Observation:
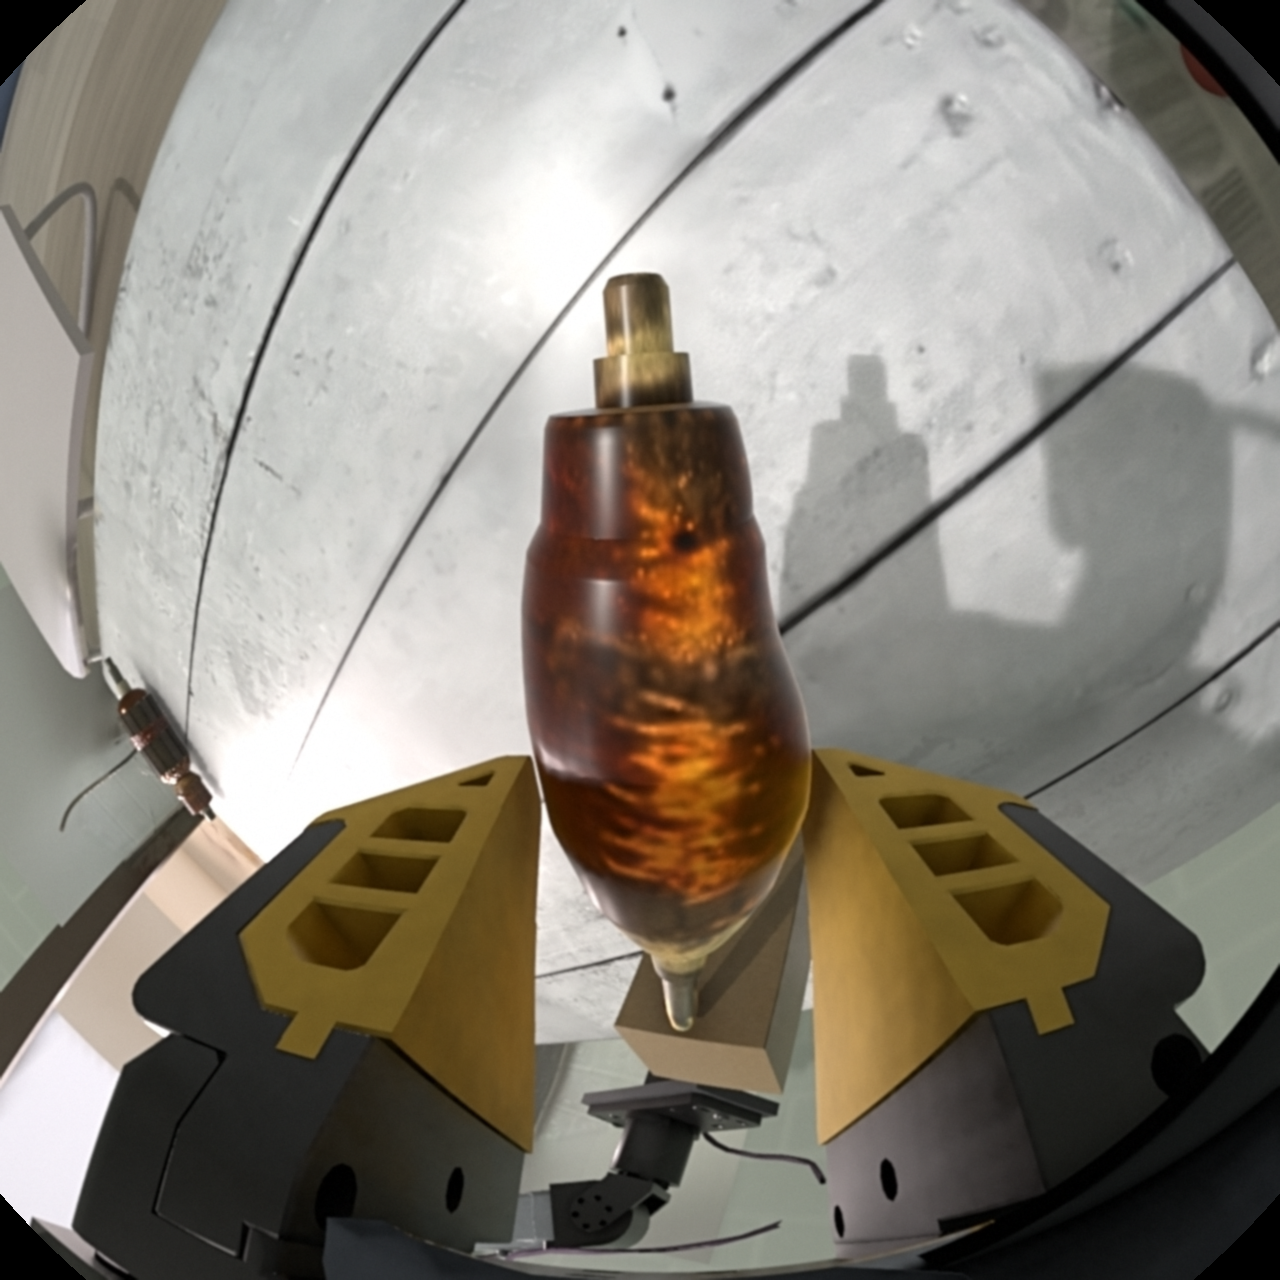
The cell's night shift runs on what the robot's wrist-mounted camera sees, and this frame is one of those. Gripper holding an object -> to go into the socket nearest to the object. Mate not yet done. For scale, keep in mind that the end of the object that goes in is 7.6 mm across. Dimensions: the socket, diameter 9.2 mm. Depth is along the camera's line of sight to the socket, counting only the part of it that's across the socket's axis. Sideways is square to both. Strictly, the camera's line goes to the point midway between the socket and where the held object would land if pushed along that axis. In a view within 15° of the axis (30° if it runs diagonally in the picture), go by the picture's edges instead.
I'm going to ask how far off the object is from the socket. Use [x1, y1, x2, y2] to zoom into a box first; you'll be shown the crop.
[620, 970, 740, 1090]
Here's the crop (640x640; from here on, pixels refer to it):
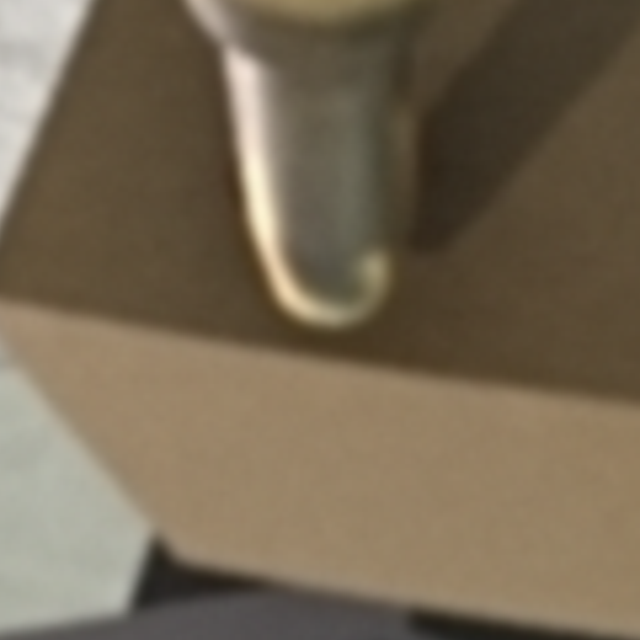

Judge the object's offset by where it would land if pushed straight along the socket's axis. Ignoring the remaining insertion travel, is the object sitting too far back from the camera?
No.

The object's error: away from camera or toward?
Toward the camera.

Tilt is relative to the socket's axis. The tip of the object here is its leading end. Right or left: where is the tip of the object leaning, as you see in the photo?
left

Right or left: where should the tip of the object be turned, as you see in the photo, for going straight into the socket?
right
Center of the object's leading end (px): (336, 279)
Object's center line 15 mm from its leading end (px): (324, 132)
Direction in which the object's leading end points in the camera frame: [0.09, 0.90, 0.43]
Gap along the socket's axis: 1.3 mm
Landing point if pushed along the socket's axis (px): (343, 290)
